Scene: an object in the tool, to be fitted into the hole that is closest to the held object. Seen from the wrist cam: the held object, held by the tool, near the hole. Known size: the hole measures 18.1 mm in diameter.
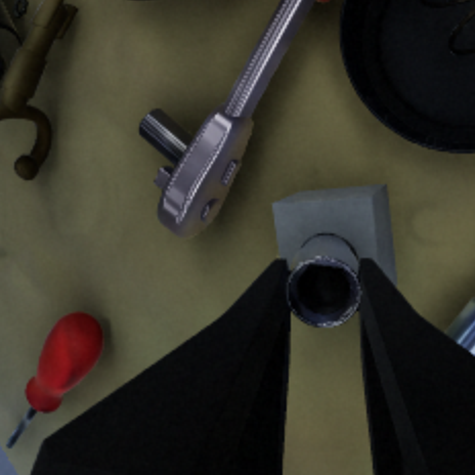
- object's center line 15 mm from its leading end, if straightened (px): (309, 277)
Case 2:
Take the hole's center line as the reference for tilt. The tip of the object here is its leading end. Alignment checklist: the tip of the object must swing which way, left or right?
right
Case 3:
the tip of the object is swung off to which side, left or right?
left
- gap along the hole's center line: 0.0029 m
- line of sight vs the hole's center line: 24°
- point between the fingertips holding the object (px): (324, 278)
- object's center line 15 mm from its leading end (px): (324, 278)
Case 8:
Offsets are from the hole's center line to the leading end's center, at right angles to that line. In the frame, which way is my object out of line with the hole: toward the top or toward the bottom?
top
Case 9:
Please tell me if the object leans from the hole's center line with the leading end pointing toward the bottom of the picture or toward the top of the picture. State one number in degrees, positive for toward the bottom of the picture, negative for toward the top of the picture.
-1
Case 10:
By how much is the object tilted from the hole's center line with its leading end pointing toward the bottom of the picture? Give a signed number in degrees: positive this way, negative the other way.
-1
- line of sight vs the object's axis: 18°
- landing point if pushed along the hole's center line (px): (329, 257)
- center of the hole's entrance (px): (328, 264)
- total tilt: 15°
